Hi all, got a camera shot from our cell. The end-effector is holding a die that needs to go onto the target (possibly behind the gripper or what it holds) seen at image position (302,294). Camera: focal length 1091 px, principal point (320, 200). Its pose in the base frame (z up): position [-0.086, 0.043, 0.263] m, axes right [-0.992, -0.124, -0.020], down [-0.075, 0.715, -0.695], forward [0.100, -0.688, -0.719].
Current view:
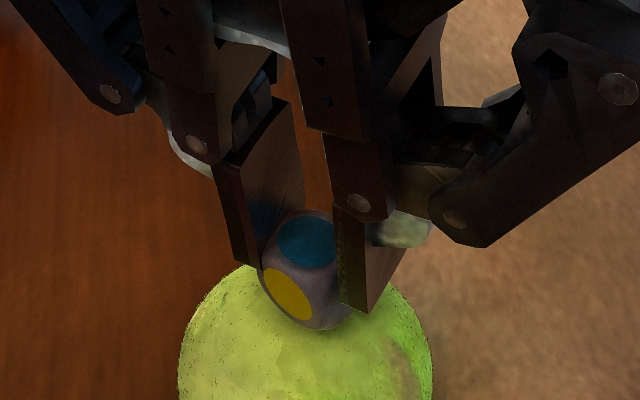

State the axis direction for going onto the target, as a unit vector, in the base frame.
[0.00, 0.00, -1.00]

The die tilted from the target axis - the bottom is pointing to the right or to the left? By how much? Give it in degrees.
0 degrees

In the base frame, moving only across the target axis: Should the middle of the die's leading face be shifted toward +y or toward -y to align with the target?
-y

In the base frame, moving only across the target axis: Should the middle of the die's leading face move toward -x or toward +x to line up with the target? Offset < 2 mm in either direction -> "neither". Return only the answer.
+x

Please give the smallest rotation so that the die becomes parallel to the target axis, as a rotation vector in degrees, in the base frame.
[1, 0, 0]

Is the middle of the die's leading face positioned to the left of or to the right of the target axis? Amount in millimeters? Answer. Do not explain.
right, 3.5 mm

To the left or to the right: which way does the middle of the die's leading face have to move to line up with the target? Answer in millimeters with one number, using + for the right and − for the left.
-3.5

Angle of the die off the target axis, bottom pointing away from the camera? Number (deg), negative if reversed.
1

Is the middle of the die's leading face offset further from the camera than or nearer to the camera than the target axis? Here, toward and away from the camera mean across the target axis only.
nearer

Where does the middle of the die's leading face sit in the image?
(317, 295)

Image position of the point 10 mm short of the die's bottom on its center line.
(316, 268)

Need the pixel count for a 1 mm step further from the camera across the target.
3.3

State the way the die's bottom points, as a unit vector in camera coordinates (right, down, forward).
[0.03, 0.68, 0.73]

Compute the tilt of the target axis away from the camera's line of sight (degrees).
39 degrees

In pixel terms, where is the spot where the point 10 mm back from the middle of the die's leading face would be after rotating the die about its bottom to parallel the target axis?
(316, 267)

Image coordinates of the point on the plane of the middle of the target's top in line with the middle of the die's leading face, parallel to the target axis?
(317, 298)

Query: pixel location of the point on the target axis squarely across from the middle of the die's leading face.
(302, 291)
